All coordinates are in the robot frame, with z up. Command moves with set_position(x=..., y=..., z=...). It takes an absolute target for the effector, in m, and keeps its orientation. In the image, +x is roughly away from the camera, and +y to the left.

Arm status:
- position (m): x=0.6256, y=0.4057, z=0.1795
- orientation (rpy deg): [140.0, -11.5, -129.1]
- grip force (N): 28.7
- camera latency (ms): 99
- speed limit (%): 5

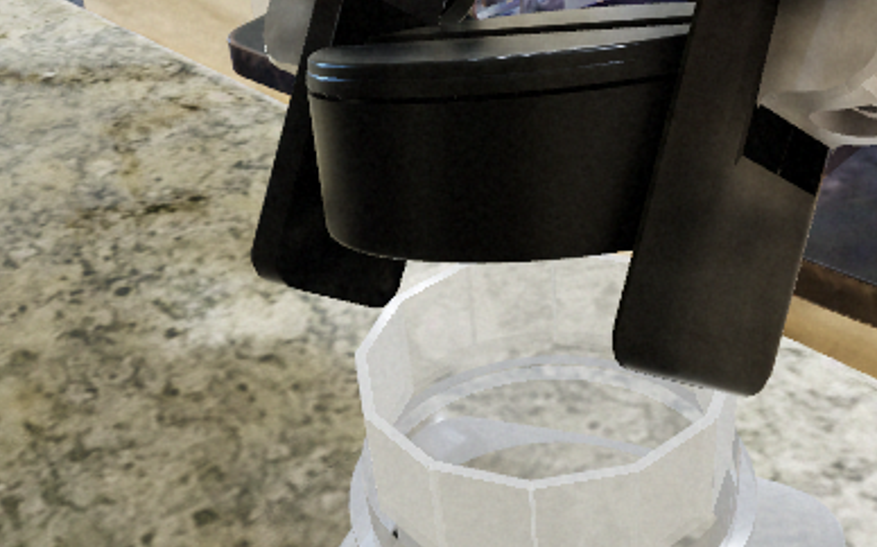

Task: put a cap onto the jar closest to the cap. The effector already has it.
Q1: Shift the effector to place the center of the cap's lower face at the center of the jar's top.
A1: set_position(x=0.6179, y=0.4072, z=0.1631)
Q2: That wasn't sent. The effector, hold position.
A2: set_position(x=0.6256, y=0.4057, z=0.1795)
